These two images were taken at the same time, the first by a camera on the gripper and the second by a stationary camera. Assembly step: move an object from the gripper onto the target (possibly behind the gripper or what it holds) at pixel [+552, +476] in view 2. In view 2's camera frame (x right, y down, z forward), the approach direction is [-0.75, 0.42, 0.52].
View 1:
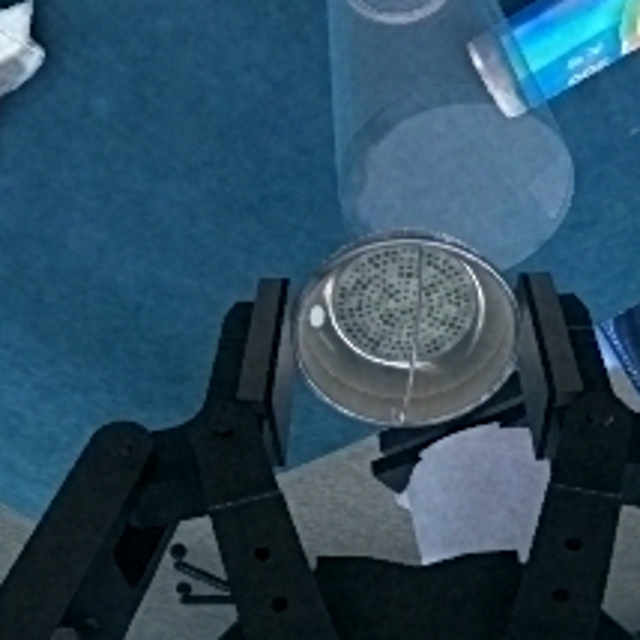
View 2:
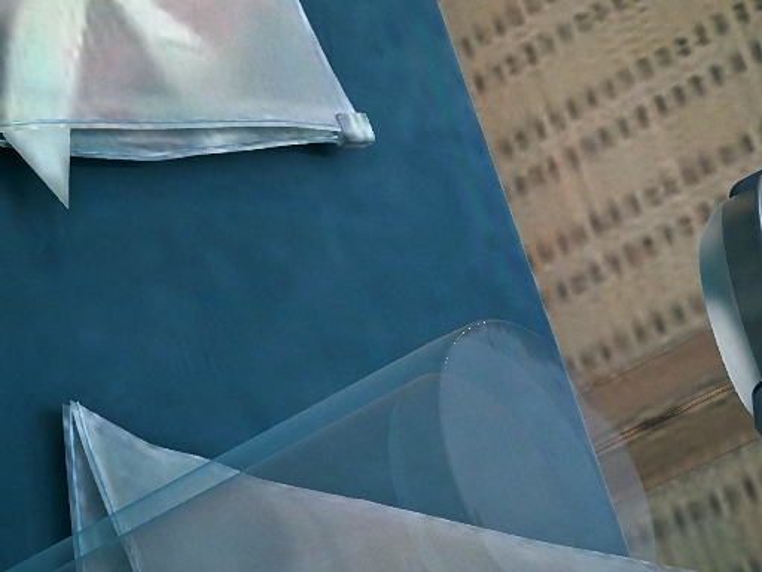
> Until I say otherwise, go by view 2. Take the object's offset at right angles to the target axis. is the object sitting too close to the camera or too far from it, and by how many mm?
too far from the camera, 17.3 mm
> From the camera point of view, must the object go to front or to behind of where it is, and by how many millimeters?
To front, 17.3 mm
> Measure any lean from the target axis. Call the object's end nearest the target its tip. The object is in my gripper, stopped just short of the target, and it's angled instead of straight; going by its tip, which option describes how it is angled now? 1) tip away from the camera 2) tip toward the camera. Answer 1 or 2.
2
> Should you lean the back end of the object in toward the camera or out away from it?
toward
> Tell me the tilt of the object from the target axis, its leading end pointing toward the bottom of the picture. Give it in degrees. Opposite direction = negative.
-9.7
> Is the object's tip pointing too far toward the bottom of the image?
No
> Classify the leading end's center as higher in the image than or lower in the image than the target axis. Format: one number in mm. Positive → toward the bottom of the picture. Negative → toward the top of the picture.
-10.3
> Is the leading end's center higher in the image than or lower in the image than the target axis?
Higher
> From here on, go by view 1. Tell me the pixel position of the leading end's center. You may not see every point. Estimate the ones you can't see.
[404, 305]
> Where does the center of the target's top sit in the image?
[460, 202]
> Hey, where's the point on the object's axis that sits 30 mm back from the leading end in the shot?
[409, 382]
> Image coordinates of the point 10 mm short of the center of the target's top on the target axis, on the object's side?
[466, 226]
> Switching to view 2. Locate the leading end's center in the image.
[730, 327]
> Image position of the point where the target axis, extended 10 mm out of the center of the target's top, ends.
[593, 456]
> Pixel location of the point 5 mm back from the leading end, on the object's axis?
[755, 320]
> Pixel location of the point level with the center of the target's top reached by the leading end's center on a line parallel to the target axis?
[567, 409]
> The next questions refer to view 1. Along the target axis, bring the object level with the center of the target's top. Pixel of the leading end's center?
[388, 198]
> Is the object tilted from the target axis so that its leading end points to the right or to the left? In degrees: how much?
Right, 1.4°
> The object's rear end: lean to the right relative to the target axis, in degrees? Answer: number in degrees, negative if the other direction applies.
-1.4
